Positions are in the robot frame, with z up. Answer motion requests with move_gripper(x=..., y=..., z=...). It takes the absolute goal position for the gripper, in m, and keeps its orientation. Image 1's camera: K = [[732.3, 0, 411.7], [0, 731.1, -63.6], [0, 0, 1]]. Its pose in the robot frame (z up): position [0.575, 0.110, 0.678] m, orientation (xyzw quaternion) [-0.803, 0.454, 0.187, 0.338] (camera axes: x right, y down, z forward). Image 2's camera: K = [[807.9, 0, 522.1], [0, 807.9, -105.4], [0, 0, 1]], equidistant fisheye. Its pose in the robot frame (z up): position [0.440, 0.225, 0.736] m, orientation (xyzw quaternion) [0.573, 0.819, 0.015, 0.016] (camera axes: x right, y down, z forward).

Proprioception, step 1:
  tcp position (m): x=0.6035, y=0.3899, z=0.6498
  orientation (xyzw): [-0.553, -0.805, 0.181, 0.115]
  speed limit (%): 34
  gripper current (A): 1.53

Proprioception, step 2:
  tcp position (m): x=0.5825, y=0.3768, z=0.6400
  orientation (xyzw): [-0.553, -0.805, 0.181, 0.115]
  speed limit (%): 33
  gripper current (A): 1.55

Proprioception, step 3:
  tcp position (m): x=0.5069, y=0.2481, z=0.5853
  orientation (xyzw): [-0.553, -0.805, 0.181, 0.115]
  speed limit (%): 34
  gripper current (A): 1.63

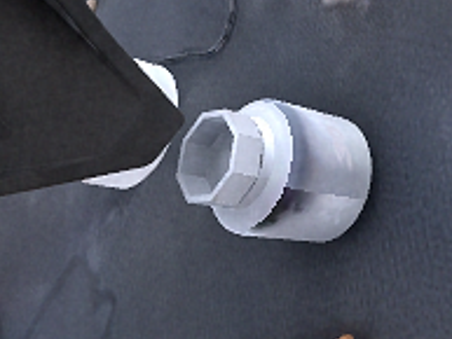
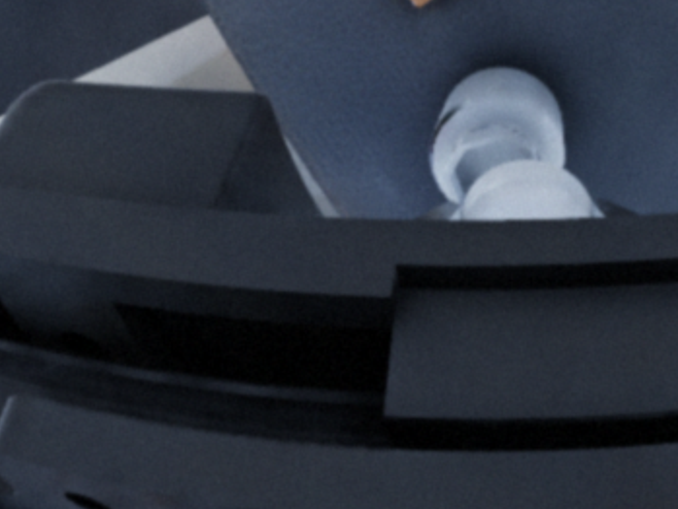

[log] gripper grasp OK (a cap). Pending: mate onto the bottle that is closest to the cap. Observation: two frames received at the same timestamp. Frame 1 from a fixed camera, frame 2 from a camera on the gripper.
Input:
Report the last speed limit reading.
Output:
34%
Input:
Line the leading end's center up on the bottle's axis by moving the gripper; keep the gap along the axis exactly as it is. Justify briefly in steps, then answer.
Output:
Now at x=0.5069, y=0.2481, z=0.5853
Move by x=0.0003, y=-0.0079, z=0.0000
x: 0.5069 + 0.0003 = 0.5072
y: 0.2481 - 0.0079 = 0.2402
z: 0.5853 + 0.0000 = 0.5853
Final answer: move_gripper(x=0.5072, y=0.2402, z=0.5853)
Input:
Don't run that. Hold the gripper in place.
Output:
move_gripper(x=0.5069, y=0.2481, z=0.5853)
